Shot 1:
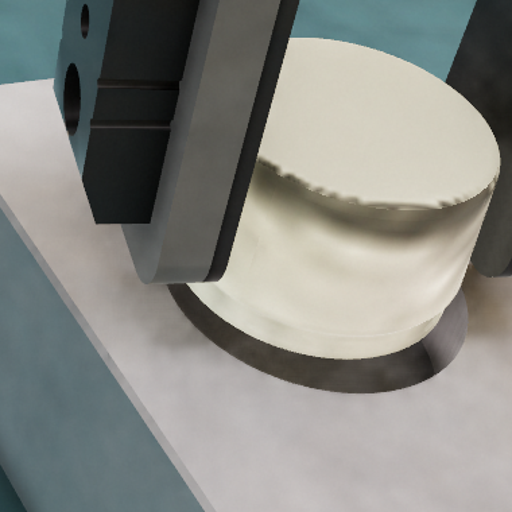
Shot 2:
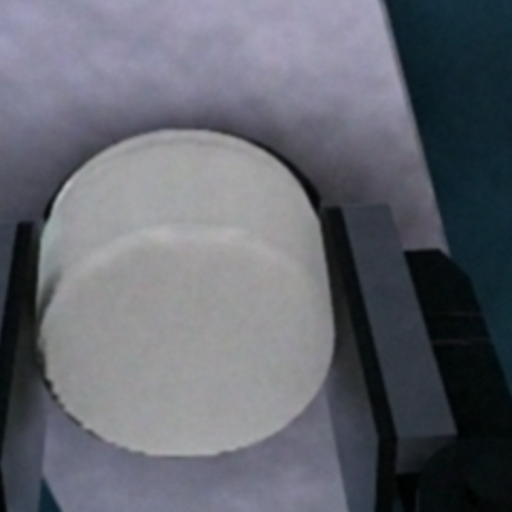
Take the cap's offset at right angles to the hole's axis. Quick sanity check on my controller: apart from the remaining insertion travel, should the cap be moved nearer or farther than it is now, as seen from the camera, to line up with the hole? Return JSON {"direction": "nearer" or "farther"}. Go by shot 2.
{"direction": "farther"}
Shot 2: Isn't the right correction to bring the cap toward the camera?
No
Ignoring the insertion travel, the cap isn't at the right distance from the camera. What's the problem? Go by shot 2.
It's too close to the camera.
